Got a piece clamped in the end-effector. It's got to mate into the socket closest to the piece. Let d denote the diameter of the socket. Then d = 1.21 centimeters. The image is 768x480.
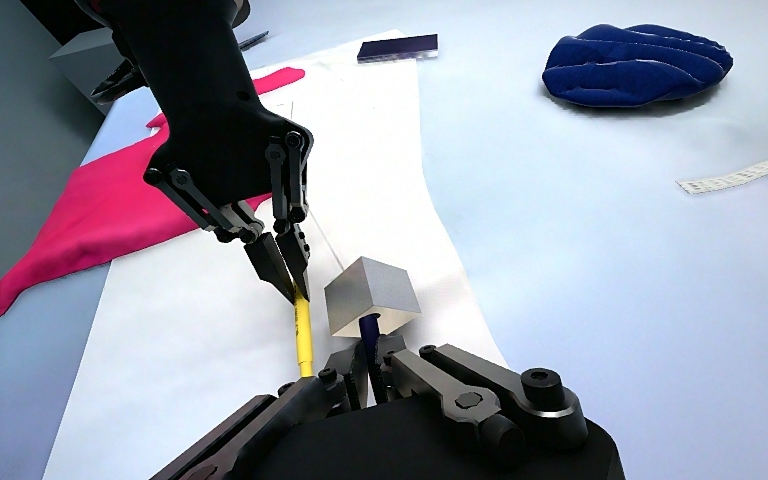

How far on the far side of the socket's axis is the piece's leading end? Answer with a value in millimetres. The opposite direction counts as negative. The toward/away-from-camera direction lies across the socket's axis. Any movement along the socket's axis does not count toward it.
-11.4

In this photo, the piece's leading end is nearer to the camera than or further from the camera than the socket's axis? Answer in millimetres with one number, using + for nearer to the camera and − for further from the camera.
11.4

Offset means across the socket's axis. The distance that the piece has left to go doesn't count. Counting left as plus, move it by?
-2.7 mm

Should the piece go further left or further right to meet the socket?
right

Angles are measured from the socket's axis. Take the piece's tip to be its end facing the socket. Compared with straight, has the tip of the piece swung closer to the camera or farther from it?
closer

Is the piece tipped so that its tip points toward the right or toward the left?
Its tip points toward the right.

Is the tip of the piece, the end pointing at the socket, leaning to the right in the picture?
Yes
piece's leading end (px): (367, 317)
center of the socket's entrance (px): (371, 317)
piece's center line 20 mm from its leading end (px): (373, 353)
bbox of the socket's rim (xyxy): [362, 313, 380, 321]
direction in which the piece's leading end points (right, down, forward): [-0.21, -0.85, 0.49]
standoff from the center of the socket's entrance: 4.0 mm
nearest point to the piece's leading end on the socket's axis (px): (373, 323)
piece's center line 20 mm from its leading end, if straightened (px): (375, 351)
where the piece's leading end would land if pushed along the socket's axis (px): (365, 311)
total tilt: 8°
